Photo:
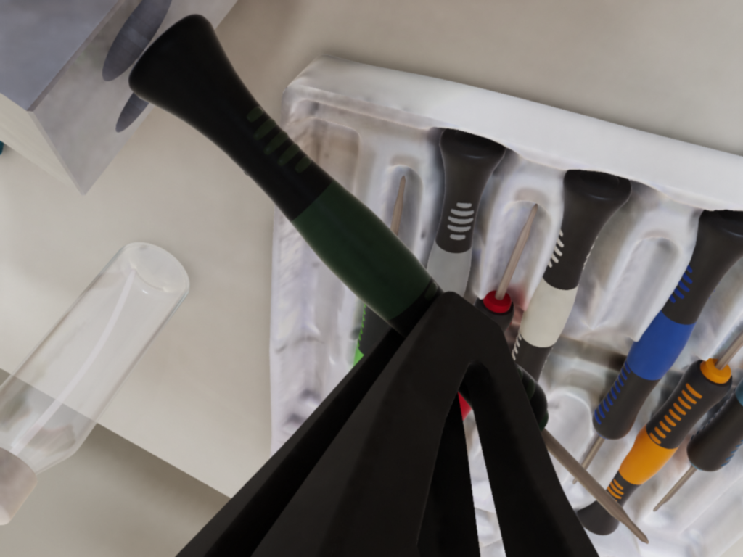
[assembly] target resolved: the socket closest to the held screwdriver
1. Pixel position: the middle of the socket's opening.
x=138, y=32
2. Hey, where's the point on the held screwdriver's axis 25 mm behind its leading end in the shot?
x=263, y=151
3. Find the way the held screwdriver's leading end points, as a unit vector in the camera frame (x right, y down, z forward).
[-0.69, -0.70, -0.20]
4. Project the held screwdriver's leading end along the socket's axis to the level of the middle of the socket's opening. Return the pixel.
x=147, y=35
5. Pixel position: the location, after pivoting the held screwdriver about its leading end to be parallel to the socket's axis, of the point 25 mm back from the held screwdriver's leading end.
x=278, y=133
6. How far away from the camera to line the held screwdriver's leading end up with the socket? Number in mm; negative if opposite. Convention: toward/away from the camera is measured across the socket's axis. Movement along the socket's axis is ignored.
-5.7
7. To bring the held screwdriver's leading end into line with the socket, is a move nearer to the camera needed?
Yes
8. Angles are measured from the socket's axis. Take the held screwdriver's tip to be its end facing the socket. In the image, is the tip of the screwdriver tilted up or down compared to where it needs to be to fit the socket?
up
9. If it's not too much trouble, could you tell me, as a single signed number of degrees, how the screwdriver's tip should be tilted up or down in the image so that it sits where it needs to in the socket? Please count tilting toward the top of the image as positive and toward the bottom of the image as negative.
-9°
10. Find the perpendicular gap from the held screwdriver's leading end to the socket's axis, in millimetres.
5.7
